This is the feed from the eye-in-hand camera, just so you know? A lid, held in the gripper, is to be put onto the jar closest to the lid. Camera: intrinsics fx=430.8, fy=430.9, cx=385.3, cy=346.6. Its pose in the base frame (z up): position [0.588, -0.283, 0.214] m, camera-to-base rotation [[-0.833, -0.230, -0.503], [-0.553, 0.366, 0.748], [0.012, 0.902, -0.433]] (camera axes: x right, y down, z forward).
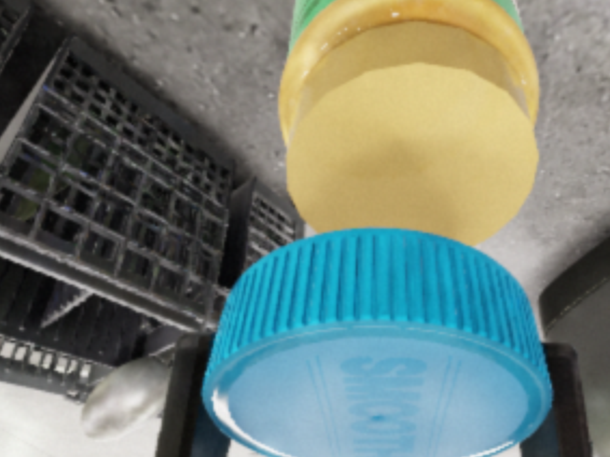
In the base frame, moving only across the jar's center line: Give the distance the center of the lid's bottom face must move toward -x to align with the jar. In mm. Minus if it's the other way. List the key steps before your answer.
Move to the right ≈ 9.1 mm, along [-0.81, -0.58, 0.00]
Move away from the viewer ≈ -6.2 mm, along [-0.58, 0.81, 0.00]
x: 9.1 × -0.81 + -6.2 × -0.58 = -3.8 mm
Answer: 3.8

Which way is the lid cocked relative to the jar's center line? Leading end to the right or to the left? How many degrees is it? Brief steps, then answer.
Leading end at [378, 344]
20 mm back along its center line: [377, 420]
If it were straight, that would be at [379, 425]
The difference has a component of 0.6 px to the left
At about 4.58 px/mm, that's 0.6 / 4.58 = 0.1 mm
Its tail end leans asin(0.1 / 20) = 0° that way
Answer: 0 deg

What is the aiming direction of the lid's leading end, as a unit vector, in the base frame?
[-0.09, 0.12, -0.99]

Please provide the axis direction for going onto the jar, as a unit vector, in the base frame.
[0.00, 0.00, -1.00]

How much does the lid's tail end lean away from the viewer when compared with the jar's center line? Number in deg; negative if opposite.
-9

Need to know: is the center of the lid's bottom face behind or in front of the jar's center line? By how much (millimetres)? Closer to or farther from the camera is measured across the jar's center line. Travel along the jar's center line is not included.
Behind, 6.2 mm

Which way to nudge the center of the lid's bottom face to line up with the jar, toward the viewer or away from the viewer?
Toward

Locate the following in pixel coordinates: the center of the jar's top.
[410, 188]

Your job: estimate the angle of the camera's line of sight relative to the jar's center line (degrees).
44 deg

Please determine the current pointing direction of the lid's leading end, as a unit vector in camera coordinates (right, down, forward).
[0.00, -0.82, 0.57]

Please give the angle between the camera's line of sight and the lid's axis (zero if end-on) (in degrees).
55 deg

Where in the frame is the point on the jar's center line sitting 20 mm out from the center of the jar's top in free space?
[413, 247]

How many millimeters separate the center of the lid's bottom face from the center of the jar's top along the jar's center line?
43.6 mm

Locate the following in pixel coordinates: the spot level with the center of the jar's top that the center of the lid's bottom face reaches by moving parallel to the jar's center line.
[378, 206]
